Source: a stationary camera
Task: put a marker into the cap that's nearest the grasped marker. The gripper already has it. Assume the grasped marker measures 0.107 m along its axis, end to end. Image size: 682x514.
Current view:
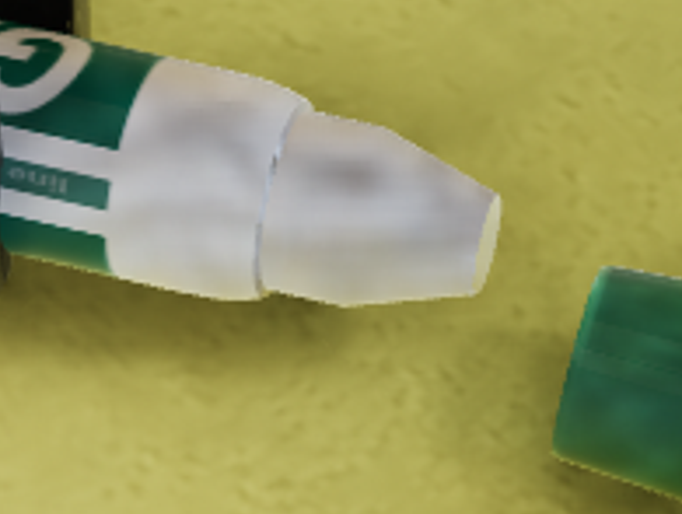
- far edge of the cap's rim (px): [584, 360]
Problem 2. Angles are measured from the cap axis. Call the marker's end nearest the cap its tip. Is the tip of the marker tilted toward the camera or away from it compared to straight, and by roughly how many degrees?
Toward the camera, 3°
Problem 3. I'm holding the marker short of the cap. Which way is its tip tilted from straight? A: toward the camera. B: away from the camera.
A
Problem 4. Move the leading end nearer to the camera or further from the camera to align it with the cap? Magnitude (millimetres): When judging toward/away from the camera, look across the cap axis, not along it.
Hard to tell from this view: probably between 5.0 mm further and 22.0 mm further. A closer look or another angle would help.
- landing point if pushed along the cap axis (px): [592, 271]
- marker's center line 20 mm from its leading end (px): [241, 189]
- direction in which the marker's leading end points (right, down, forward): [0.97, 0.22, -0.08]
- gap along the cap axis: 8.5 mm
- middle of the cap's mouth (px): [577, 360]
